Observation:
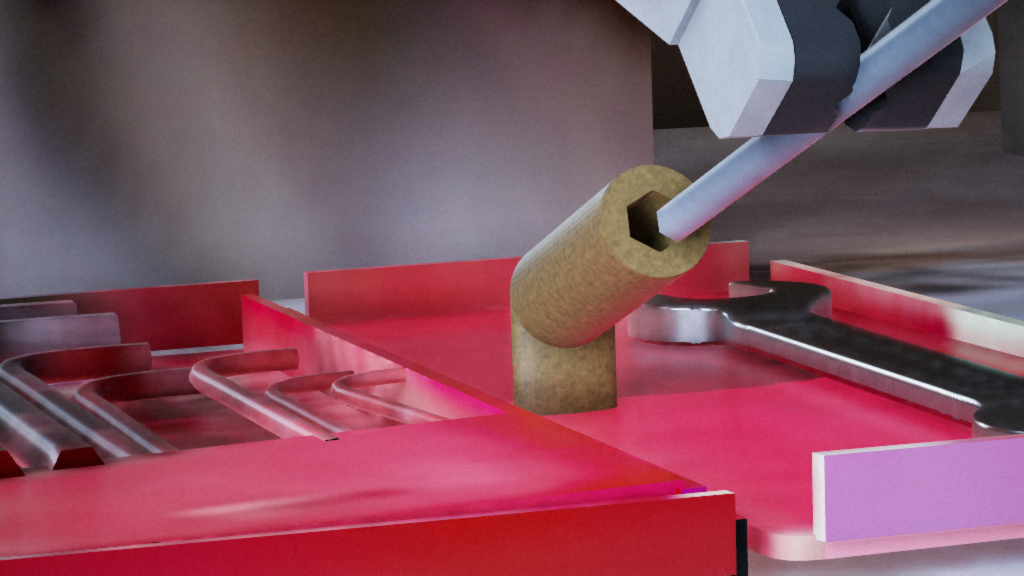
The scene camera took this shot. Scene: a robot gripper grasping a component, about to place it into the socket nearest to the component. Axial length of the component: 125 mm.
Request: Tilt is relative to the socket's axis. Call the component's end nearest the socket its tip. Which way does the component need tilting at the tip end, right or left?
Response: Right
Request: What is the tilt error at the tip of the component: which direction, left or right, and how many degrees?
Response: Left, 3°
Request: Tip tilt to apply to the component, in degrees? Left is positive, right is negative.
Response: -3°
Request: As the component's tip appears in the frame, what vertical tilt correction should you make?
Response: Tip tilted up
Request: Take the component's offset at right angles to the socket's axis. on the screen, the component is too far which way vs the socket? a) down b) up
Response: a
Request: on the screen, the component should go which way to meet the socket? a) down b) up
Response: b
